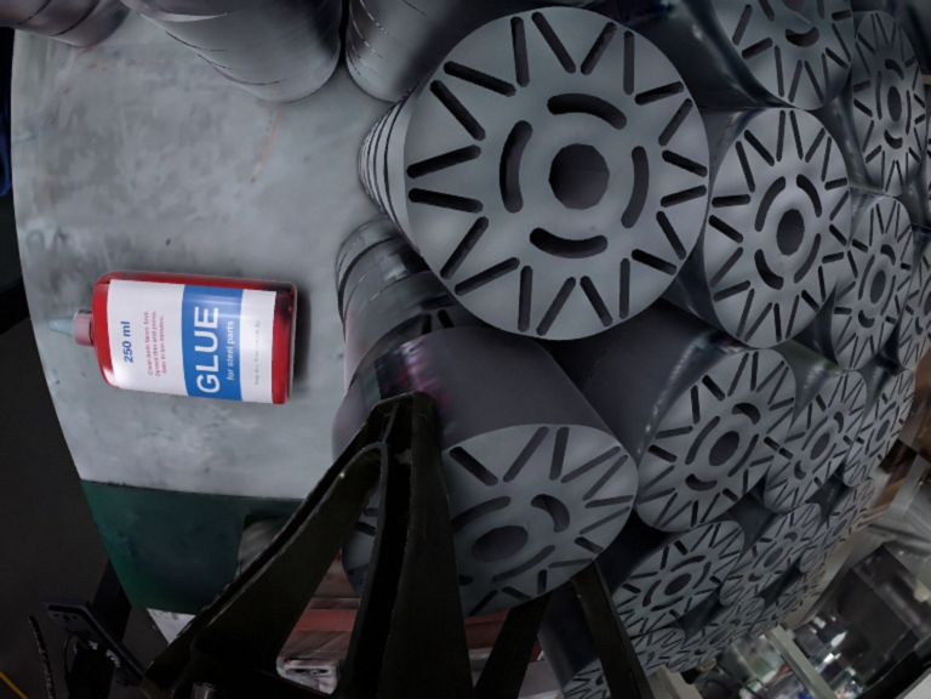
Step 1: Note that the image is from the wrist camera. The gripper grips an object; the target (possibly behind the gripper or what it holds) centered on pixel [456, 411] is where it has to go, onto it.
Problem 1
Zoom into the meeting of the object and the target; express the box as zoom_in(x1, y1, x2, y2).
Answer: zoom_in(240, 190, 710, 660)
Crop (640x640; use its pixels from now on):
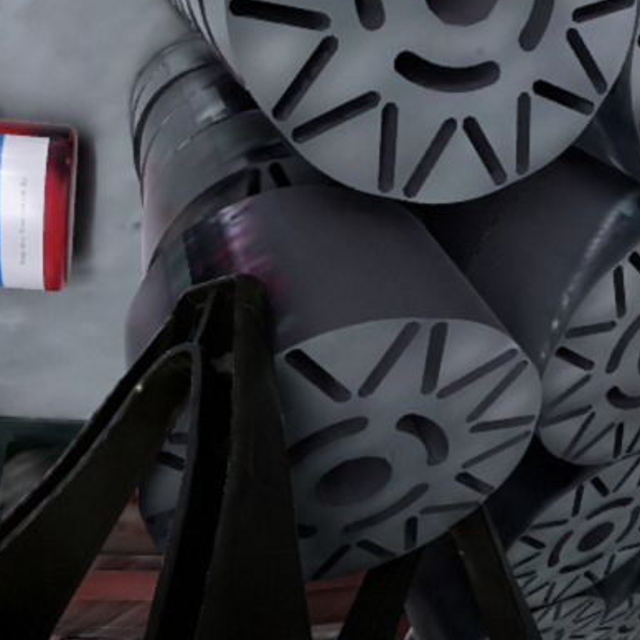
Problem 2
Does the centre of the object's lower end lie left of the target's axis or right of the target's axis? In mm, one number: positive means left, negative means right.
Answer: 3.2
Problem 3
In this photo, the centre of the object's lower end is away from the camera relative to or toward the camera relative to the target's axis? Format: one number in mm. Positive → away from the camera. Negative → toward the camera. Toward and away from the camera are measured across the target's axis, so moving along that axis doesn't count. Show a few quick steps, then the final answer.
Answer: Leading end at [295, 336], target at [295, 301]
Gap along the axis ≈ 17.7 mm
Pushed straight on, it lands at [279, 296]
Its miss has a component of 10.4 px toward the camera
Scale that way ≈ 3.42 px/mm
Offset = 10.4 / 3.42 = 3.0 mm
Answer: -3.0
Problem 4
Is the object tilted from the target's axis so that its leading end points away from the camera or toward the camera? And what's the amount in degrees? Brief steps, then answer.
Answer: If it were straight, the object would be seen about 37° from end-on
It's seen about 44° from end-on
Its tail end leans 44 - 37 = 7° away from the camera, so its leading end points toward the camera
Answer: 7° toward
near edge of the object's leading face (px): [237, 200]
